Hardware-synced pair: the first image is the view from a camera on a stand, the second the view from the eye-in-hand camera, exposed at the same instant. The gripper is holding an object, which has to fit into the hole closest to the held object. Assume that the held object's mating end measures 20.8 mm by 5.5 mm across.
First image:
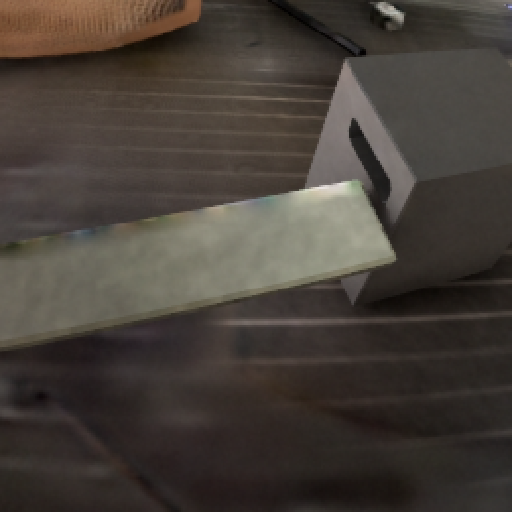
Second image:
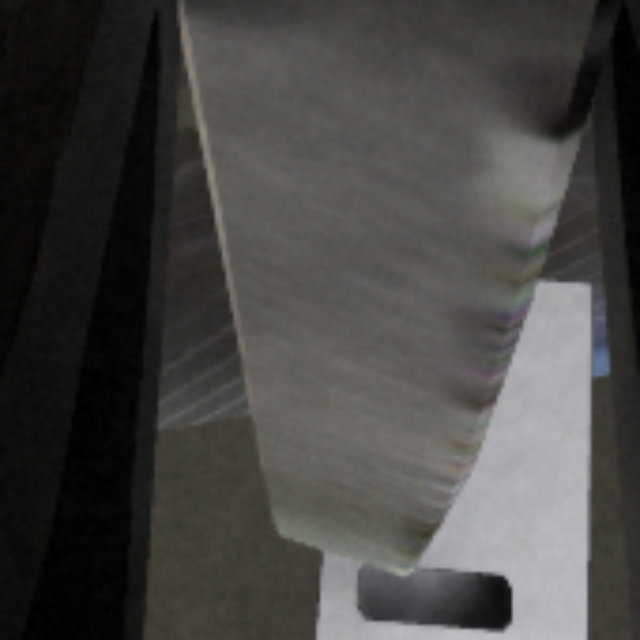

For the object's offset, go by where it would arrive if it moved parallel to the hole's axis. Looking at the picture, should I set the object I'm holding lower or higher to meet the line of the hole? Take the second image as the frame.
lower

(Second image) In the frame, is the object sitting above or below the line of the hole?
Above

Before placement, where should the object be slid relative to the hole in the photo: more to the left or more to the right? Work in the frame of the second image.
It should be slid more to the right.

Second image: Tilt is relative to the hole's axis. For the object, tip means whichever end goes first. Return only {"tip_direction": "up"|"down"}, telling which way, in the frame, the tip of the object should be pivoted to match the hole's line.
{"tip_direction": "up"}

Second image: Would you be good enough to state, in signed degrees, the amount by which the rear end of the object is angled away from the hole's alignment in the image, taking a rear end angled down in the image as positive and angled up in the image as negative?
-4°

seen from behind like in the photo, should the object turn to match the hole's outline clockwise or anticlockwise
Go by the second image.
anticlockwise

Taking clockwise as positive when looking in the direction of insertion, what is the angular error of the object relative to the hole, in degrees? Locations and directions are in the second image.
11°
